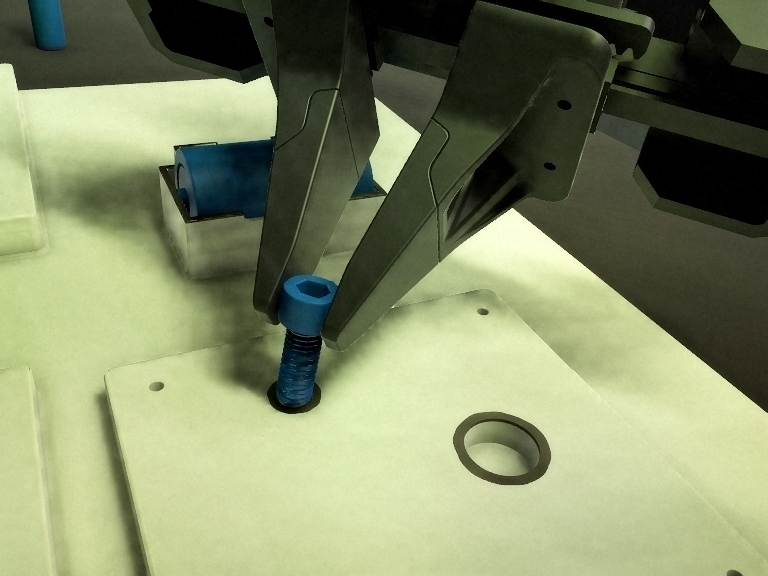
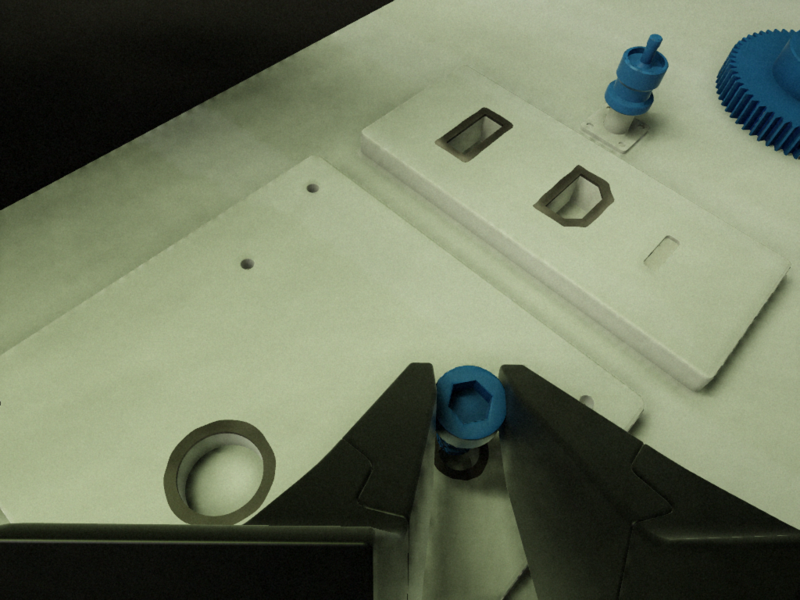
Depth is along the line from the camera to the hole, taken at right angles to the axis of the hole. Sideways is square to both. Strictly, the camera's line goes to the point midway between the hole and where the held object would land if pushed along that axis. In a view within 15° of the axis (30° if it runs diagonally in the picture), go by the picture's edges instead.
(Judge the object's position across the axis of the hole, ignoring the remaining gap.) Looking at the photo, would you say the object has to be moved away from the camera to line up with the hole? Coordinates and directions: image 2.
No
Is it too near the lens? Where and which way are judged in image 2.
No
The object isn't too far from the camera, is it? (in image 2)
Yes, it is.
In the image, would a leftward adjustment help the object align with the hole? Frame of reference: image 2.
No
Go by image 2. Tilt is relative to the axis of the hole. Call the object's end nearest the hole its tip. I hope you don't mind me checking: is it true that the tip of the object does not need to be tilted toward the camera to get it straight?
No
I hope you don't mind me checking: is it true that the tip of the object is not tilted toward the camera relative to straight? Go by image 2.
Yes
